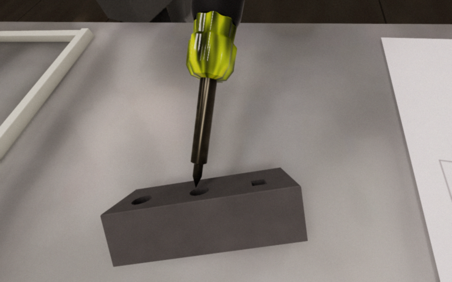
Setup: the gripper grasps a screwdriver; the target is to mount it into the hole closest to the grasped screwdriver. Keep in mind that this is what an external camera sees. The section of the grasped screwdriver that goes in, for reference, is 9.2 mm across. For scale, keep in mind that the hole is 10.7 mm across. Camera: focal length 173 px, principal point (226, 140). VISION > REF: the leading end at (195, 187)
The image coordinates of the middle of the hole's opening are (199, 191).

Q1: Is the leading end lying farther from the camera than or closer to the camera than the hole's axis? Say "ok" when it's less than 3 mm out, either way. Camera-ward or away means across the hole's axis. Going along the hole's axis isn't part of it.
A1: Farther
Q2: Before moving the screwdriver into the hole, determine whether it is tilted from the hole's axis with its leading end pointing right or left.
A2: Left
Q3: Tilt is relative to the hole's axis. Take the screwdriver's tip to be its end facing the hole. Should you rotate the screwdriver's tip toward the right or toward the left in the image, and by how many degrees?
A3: Toward the right, 17°
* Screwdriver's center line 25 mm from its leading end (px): (200, 144)
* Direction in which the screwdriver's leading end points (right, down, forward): [-0.13, 0.99, 0.09]
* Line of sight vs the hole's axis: 70°
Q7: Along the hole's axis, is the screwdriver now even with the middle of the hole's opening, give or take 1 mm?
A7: Yes
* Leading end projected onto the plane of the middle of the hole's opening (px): (195, 188)
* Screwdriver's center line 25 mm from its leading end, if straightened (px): (187, 144)
